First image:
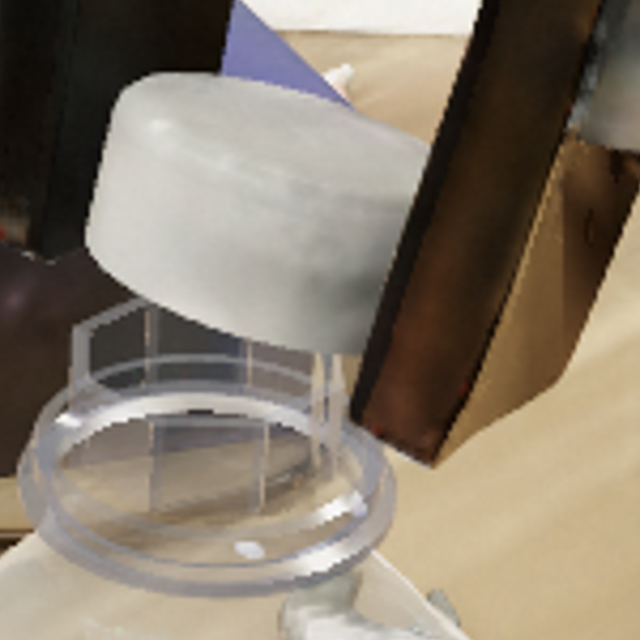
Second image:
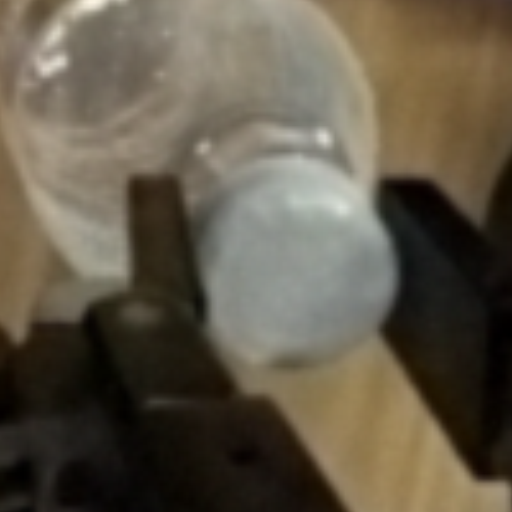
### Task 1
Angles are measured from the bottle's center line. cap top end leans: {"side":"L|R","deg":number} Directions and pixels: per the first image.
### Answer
{"side":"R","deg":13}
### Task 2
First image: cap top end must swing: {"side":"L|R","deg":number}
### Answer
{"side":"L","deg":13}
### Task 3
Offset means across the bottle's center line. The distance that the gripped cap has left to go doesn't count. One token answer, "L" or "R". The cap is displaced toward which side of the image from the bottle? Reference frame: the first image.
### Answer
R
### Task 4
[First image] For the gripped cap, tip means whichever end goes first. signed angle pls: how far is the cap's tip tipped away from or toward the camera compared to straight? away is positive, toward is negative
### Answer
-9°
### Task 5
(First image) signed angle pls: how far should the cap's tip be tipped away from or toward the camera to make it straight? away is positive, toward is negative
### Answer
+9°
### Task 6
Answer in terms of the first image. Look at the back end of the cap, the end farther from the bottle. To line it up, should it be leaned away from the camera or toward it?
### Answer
Toward it
